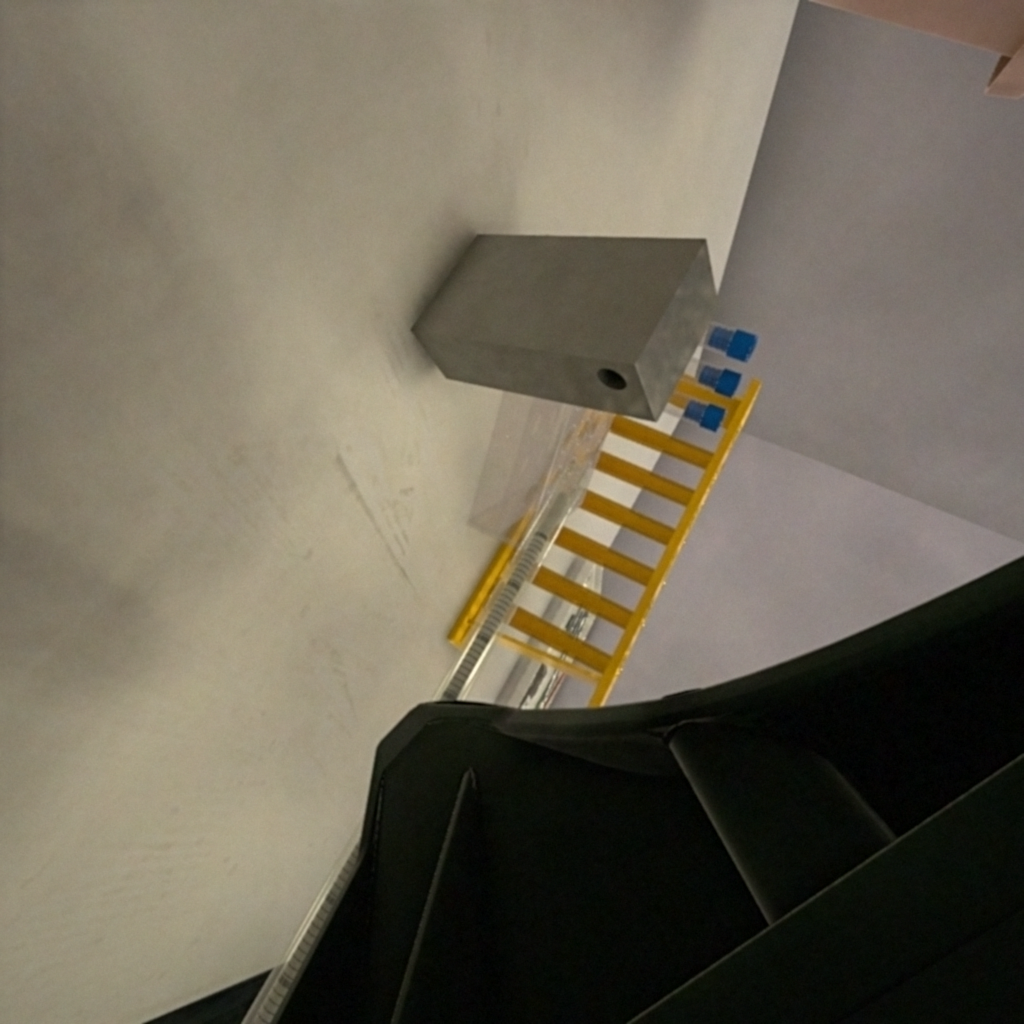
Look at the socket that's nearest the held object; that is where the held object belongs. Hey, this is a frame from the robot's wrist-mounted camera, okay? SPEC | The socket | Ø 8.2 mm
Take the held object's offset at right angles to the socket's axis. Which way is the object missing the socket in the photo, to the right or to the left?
It's missing it to the right.
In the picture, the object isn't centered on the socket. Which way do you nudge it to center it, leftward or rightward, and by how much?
Leftward, 3.9 mm
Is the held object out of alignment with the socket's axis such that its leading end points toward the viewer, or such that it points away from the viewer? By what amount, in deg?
Away, 7°
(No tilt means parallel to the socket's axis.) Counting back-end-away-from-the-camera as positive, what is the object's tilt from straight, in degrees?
-7 degrees
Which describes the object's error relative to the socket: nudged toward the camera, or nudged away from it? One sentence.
It's nudged toward the camera.
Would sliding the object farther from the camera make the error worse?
No
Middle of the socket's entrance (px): (611, 379)
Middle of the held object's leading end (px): (579, 468)
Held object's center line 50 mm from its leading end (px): (470, 661)
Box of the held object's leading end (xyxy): [568, 460, 591, 476]
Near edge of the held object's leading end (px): (583, 463)
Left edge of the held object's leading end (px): (569, 462)
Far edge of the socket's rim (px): (607, 386)
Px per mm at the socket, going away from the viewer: 2.1
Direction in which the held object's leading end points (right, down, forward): [0.48, -0.79, 0.38]
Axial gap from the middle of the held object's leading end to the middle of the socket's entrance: 27.9 mm
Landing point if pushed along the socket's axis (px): (632, 374)
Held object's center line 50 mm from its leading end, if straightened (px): (469, 664)
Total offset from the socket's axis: 7.6 mm
